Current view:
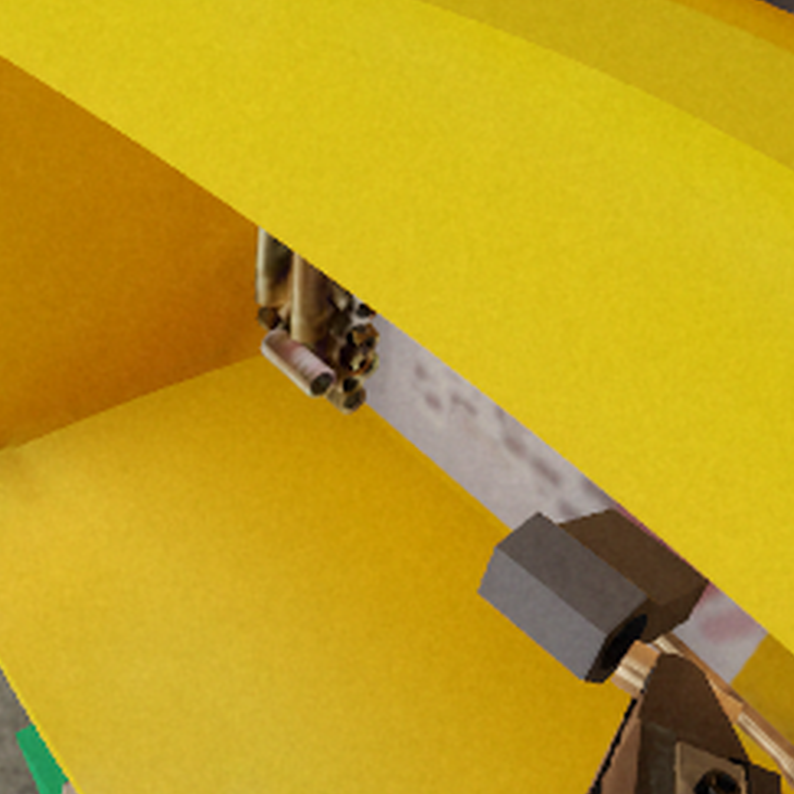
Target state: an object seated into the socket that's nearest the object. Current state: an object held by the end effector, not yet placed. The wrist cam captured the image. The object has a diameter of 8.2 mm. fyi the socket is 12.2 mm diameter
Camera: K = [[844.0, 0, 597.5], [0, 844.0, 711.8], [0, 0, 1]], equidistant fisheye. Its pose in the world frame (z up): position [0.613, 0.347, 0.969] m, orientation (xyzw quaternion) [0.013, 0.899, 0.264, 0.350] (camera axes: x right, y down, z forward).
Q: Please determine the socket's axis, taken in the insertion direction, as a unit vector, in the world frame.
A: [0.82, -0.58, 0.00]
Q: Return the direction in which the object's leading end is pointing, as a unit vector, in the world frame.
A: [0.76, -0.60, 0.24]
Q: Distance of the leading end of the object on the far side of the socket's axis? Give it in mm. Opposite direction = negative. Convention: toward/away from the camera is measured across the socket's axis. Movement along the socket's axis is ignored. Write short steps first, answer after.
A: Leading end at (623, 661), socket at (623, 642)
Gap along the axis ≈ 3.0 mm
Pushed straight in, it lands at (610, 650)
Its miss has a component of 5.6 px to the near side
Scale that way ≈ 1.67 px/mm
Offset = 5.6 / 1.67 = 3.4 mm
So: -3.4
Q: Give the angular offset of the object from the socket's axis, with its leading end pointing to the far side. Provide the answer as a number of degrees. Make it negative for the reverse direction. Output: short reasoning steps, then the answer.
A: If it were straight, the object would be seen about 75° from end-on
It's seen about 87° from end-on
Its back end leans 87 - 75 = 12° to the far side, so its leading end points to the near side
So: -12
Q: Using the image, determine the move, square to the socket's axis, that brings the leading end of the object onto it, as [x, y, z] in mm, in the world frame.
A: [0.4, 0.6, -4.0]
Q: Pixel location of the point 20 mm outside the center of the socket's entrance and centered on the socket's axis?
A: (714, 716)
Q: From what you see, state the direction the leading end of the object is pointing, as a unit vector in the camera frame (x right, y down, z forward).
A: [-0.85, -0.53, 0.05]
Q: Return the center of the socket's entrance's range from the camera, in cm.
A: 14.4 cm
